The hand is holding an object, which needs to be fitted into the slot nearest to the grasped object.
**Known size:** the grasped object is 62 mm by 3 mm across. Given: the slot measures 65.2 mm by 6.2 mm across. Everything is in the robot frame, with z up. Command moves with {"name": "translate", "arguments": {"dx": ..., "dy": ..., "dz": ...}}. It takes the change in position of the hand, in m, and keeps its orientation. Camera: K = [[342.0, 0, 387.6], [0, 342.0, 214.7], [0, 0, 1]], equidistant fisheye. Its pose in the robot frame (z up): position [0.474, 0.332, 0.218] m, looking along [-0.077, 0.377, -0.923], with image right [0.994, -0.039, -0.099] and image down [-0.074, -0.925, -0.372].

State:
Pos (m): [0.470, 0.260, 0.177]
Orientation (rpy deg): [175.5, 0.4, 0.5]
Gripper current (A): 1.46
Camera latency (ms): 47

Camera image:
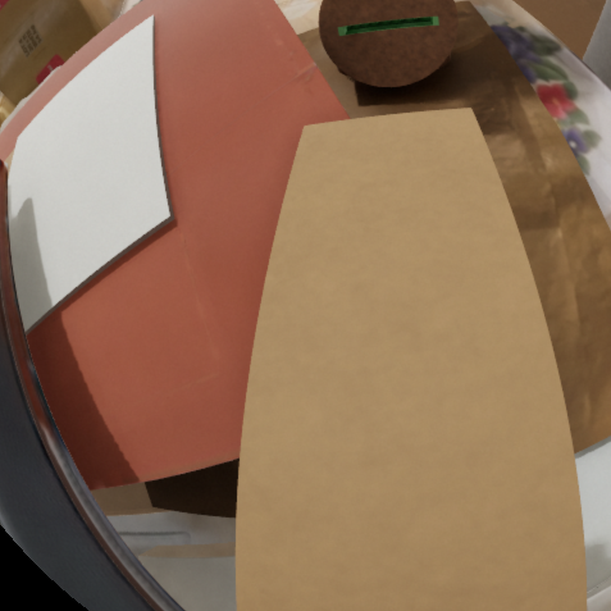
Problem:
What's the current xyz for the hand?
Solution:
[0.470, 0.260, 0.177]

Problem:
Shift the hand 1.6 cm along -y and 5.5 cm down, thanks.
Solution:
{"name": "translate", "arguments": {"dx": 0.000, "dy": -0.016, "dz": -0.055}}

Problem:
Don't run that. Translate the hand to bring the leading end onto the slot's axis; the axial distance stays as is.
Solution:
{"name": "translate", "arguments": {"dx": 0.000, "dy": 0.002, "dz": 0.004}}
